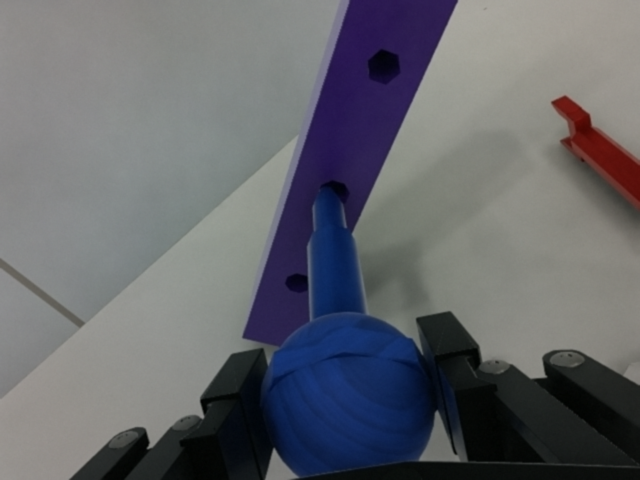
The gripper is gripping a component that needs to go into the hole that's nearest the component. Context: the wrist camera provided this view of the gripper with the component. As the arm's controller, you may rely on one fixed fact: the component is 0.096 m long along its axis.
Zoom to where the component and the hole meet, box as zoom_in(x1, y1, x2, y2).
zoom_in(270, 130, 390, 250)
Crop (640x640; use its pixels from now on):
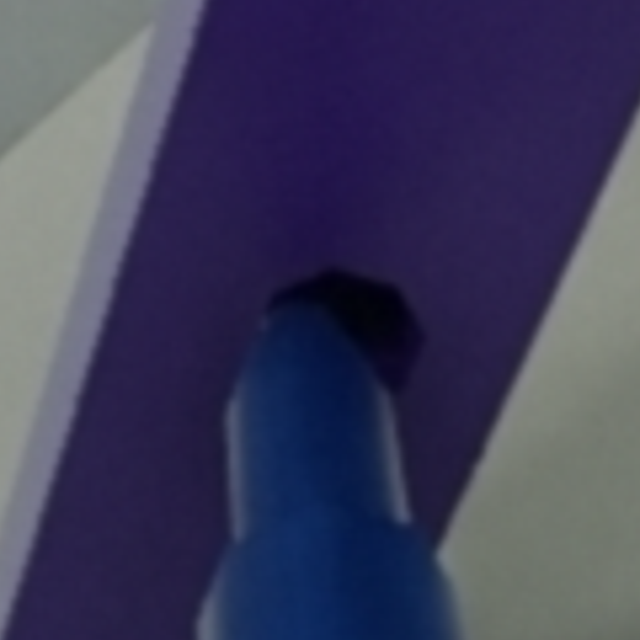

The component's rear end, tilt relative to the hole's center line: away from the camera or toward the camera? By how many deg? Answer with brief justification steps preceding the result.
Leading end at (299, 328)
20 mm back along its center line: (319, 514)
If it were straight, that would be at (287, 524)
The difference has a component of 10.5 px toward the camera
At about 14.09 px/mm, that's 10.5 / 14.09 = 0.7 mm
Its rear end leans asin(0.7 / 20) = 2° that way, so its leading end points away from the camera
Final answer: toward, 2°

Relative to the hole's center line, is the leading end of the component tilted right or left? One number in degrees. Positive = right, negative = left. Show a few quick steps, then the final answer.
Leading end at (299, 328)
20 mm back along its center line: (319, 514)
If it were straight, that would be at (287, 524)
The difference has a component of 31.7 px right
At about 17.79 px/mm, that's 31.7 / 17.79 = 1.8 mm
Its rear end leans asin(1.8 / 20) = 5° that way, so its leading end points left
Final answer: -5

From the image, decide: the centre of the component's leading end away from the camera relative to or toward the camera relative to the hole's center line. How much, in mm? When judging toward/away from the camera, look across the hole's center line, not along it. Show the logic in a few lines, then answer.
Leading end at (299, 328), hole at (339, 341)
Gap along the axis ≈ 4.4 mm
Pushed straight in, it lands at (302, 289)
Its miss has a component of 50.0 px toward the camera
Scale that way ≈ 13.11 px/mm
Offset = 50.0 / 13.11 = 3.8 mm
Final answer: toward, 3.8 mm
